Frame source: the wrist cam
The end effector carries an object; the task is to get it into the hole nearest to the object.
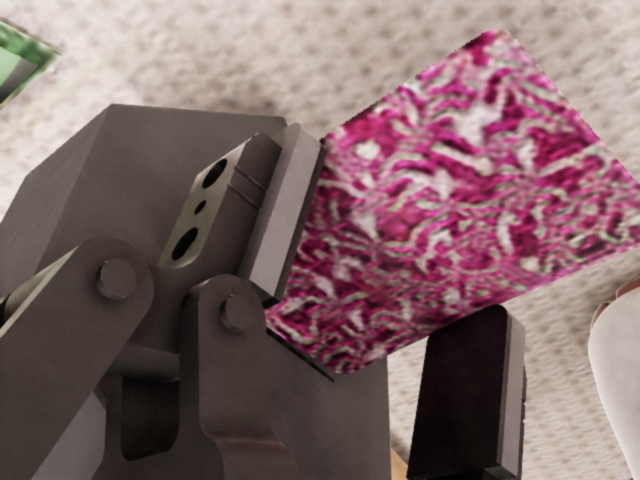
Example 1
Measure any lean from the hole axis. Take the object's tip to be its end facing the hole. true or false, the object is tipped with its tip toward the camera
false
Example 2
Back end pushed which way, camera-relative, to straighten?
Away from the camera.
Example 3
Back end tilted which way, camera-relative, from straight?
Toward the camera.
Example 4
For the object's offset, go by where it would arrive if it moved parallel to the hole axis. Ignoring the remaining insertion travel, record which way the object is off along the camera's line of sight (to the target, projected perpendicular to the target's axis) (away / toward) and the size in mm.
Toward, 3 mm
